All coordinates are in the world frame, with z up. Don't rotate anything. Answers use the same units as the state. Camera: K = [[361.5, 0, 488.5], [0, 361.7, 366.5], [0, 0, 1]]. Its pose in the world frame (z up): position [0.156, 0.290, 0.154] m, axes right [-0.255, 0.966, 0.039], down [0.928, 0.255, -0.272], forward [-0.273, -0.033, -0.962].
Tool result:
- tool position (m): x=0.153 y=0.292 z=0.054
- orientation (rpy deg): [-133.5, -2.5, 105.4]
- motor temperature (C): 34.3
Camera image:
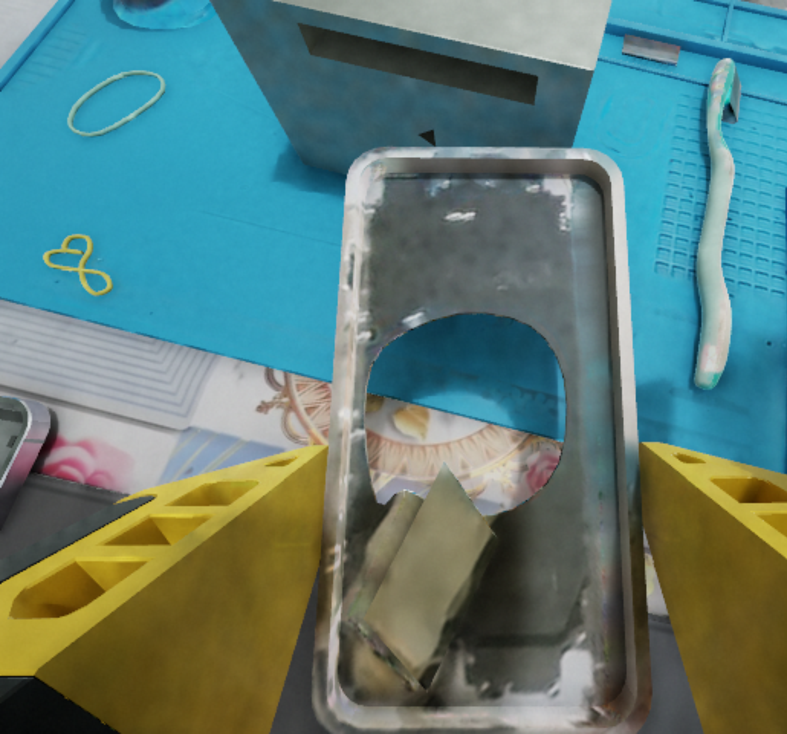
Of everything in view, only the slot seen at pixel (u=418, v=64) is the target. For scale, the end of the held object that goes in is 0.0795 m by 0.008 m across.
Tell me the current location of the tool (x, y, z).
x=0.153 y=0.292 z=0.054
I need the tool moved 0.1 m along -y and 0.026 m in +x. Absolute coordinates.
x=0.179 y=0.192 z=0.054
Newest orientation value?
[-133.5, -2.5, 105.4]
